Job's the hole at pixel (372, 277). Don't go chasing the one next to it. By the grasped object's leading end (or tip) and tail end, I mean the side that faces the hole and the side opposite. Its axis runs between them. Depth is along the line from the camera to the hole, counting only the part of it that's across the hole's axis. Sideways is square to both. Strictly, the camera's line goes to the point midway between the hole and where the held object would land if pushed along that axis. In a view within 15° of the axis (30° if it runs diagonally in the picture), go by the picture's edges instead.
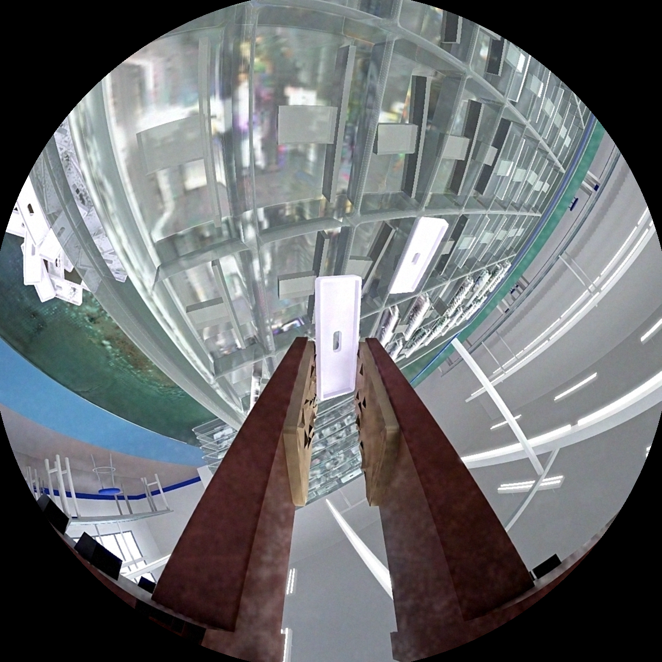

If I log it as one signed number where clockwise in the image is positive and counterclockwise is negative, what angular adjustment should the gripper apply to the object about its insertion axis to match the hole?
-11°

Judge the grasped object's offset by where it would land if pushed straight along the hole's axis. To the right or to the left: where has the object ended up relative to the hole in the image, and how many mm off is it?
To the left, 20.1 mm

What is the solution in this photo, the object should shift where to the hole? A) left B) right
B

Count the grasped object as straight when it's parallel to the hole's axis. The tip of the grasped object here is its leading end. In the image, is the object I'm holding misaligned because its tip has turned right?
No

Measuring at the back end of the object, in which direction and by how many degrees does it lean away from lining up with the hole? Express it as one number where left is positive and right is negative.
-15°

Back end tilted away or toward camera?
toward
